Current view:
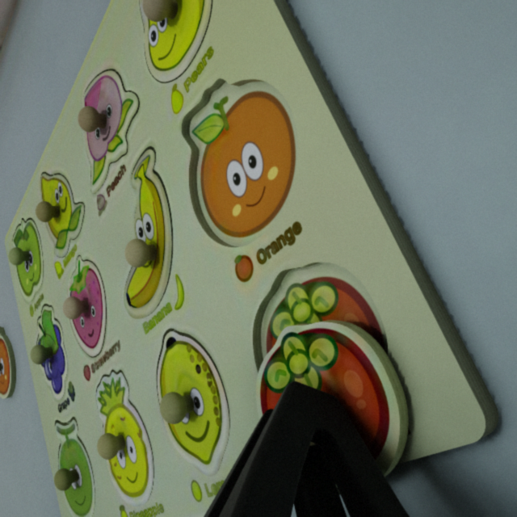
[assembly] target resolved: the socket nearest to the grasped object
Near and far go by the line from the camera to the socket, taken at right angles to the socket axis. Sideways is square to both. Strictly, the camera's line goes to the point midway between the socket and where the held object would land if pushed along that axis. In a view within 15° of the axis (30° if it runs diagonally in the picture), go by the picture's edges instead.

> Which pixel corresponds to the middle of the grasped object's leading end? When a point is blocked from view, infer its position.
(325, 403)
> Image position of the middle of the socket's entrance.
(312, 348)
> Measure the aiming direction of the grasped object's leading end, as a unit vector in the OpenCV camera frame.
[0.74, -0.05, 0.67]
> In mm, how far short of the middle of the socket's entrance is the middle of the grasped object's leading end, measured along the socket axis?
2.1 mm
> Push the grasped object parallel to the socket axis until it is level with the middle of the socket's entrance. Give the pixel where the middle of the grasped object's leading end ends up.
(330, 402)
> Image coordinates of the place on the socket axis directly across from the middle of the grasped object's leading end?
(307, 349)
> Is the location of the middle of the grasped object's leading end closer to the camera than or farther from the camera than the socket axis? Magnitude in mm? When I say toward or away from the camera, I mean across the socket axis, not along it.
closer, 0.9 mm
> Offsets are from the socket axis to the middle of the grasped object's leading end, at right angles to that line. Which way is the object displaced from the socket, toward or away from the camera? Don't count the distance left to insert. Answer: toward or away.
toward
